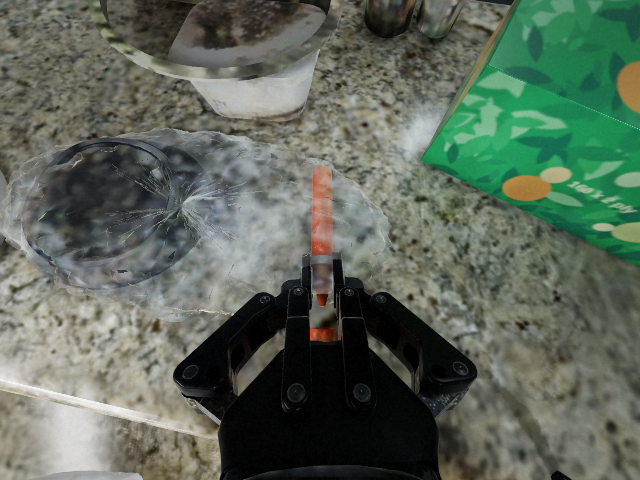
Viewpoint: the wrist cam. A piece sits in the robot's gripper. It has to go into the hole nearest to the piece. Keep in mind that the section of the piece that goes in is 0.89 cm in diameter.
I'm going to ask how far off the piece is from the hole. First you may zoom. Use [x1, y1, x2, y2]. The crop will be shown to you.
[270, 260, 370, 360]
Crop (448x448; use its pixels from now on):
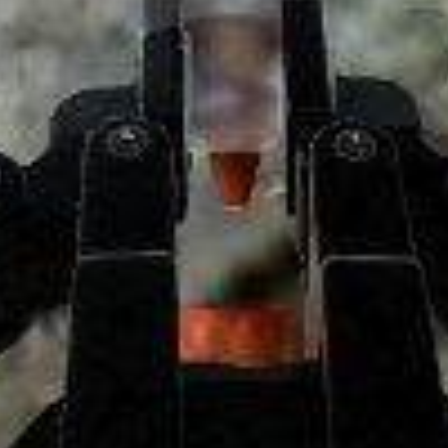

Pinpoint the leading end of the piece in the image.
(234, 209)

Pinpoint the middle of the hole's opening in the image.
(234, 306)

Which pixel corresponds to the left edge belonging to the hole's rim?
(201, 305)

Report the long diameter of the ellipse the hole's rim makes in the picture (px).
65

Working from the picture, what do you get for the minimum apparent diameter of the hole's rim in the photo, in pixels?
6

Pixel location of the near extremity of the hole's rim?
(234, 309)

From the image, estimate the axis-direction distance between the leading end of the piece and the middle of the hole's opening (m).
0.0152

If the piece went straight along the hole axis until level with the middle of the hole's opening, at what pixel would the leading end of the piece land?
(233, 310)

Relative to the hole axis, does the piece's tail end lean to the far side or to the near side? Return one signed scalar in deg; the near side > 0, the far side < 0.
-4.6

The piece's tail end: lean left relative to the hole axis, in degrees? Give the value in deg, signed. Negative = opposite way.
+0.6

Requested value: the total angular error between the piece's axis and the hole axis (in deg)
4.7
